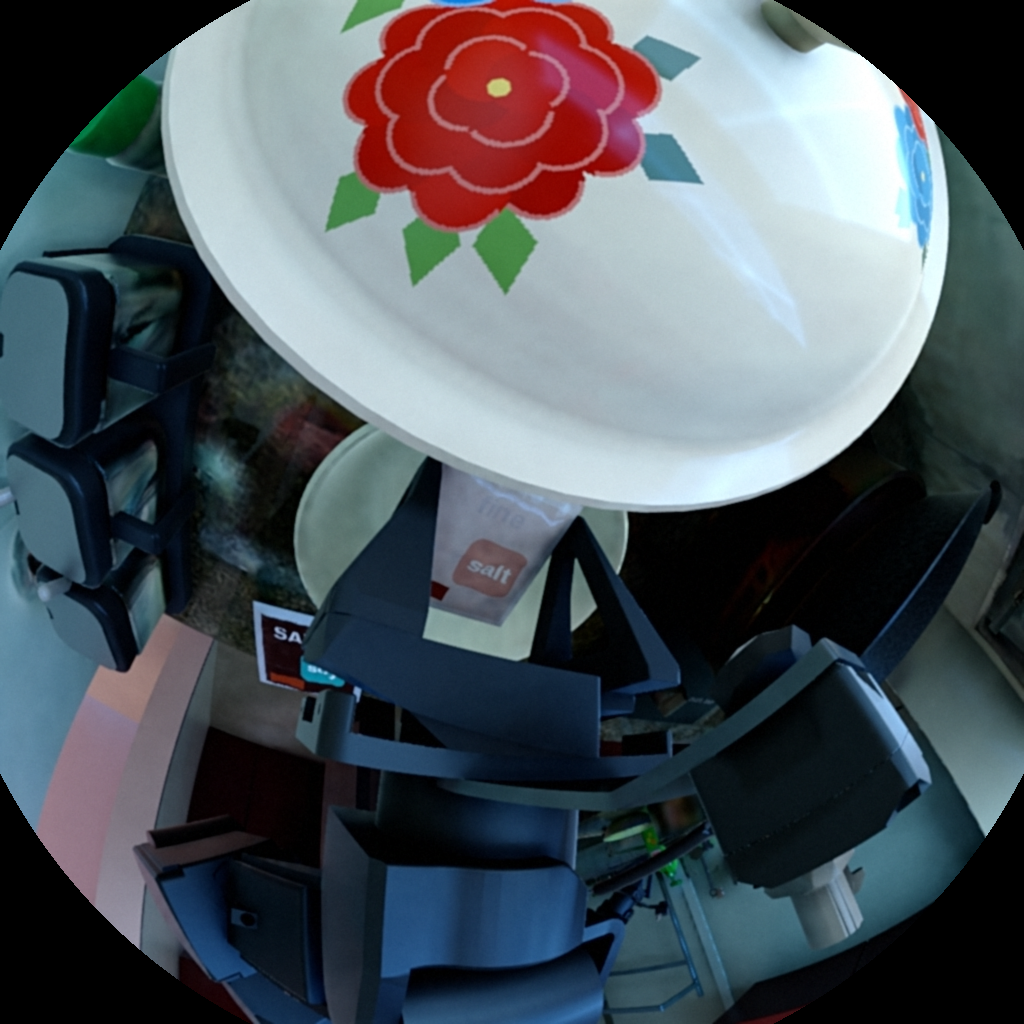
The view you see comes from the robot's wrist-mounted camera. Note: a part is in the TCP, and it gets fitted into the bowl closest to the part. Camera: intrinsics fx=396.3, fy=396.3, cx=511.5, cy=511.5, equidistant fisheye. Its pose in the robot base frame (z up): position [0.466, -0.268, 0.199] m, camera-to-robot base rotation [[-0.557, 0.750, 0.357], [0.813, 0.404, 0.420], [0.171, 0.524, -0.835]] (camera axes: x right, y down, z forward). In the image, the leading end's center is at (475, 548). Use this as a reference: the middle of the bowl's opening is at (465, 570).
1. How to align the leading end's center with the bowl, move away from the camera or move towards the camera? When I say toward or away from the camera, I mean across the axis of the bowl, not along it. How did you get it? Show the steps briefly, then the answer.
Leading end at (475, 548), bowl at (465, 570)
Gap along the axis ≈ 11.7 mm
Pushed straight in, it lands at (472, 532)
Its miss has a component of 36.9 px towards the camera
Scale that way ≈ 1.76 px/mm
Offset = 36.9 / 1.76 = 21.0 mm
Answer: Away
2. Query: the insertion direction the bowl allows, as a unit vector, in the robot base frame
[0.00, 0.00, -1.00]
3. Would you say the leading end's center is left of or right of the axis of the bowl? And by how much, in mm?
5.7 mm right
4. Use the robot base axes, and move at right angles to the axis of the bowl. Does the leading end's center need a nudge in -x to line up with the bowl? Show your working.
Move right ≈ -5.7 mm, along [-0.60, 0.80, 0.00]
Move away from the camera ≈ 20.9 mm, along [0.80, 0.60, 0.00]
x: -5.7 × -0.6 + 20.9 × 0.8 = 20.1 mm
Answer: No
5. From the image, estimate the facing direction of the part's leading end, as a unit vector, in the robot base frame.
[0.09, -0.01, -1.00]
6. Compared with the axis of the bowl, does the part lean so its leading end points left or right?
Left
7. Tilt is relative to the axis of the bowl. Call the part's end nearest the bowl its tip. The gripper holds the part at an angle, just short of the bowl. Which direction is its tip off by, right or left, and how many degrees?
Left, 4 degrees
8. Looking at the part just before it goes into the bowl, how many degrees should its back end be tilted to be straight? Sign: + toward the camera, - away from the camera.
-4°
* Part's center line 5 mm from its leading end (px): (477, 555)
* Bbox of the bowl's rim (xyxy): [300, 407, 622, 668]
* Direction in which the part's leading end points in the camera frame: [-0.23, -0.46, 0.86]
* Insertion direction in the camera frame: [-0.17, -0.52, 0.83]
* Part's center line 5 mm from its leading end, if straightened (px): (476, 556)
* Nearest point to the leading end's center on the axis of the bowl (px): (467, 587)
